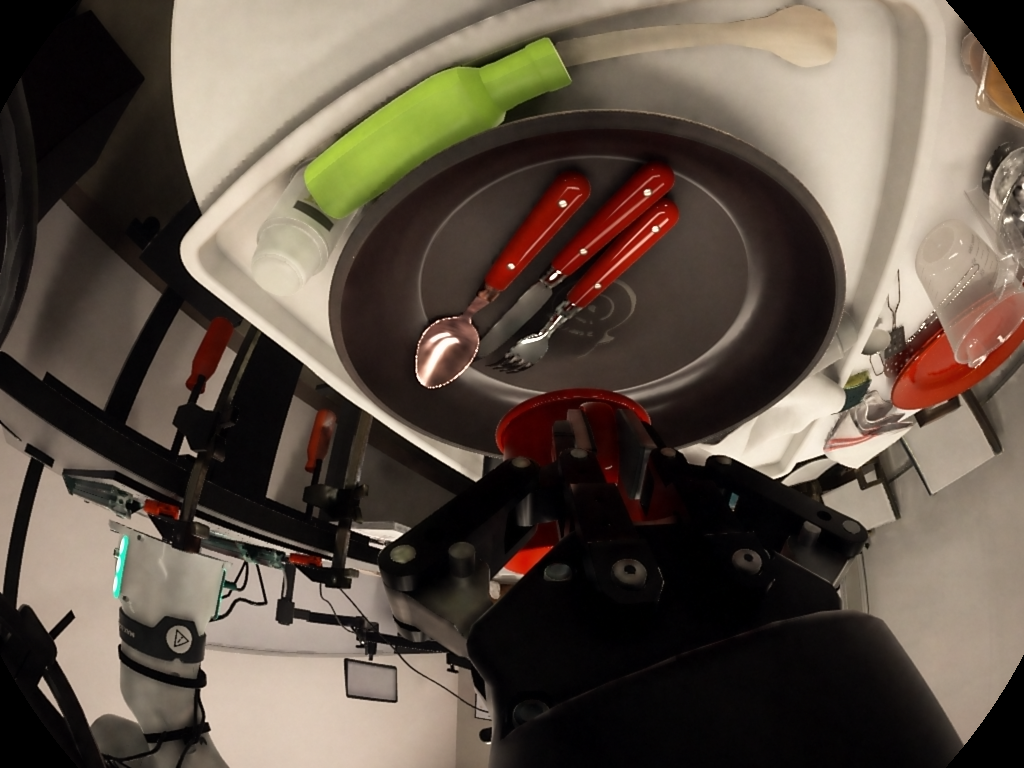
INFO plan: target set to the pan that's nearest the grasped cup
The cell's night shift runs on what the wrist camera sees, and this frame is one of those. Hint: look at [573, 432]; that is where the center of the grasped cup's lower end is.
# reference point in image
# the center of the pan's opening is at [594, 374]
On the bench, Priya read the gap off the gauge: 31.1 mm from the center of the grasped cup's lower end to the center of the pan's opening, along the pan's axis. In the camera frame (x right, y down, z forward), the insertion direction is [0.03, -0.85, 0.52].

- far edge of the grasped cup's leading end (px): [577, 466]
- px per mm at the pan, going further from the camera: 0.9
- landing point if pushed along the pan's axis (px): [571, 388]
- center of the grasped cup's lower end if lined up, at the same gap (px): [599, 420]
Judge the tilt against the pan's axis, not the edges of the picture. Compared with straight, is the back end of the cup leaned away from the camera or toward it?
Toward the camera
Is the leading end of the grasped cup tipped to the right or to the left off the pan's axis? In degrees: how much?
1° left
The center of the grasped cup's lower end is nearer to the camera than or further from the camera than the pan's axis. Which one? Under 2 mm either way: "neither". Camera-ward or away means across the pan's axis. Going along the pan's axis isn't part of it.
further
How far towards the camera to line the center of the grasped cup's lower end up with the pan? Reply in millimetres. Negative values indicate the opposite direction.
+14
